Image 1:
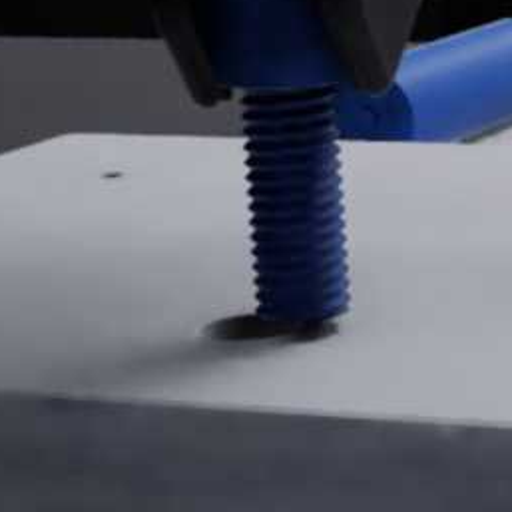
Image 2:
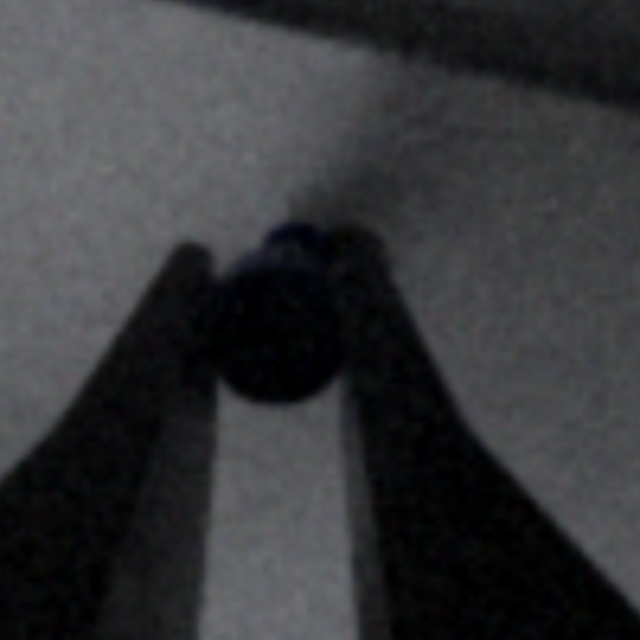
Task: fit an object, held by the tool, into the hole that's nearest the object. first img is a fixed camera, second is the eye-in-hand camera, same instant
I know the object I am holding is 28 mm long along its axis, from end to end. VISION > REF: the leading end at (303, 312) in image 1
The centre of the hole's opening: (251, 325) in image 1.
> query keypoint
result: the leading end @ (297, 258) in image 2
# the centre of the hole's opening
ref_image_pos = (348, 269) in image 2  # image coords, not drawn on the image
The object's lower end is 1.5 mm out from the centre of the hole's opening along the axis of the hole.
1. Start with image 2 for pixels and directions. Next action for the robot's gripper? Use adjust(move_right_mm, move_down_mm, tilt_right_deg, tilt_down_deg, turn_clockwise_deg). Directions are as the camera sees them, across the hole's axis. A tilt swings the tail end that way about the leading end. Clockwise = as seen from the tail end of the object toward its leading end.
adjust(5.2, 1.4, 0, -1, 0)
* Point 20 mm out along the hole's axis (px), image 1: (231, 97)
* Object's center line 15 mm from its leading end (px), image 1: (291, 139)
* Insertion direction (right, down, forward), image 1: [0.04, 0.98, 0.21]
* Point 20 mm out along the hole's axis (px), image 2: (342, 320)
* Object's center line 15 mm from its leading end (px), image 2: (286, 296)
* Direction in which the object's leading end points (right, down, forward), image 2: [0.09, -0.23, 0.97]
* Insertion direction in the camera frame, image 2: [0.09, -0.22, 0.97]
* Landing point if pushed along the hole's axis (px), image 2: (298, 255)
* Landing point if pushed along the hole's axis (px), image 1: (305, 329)
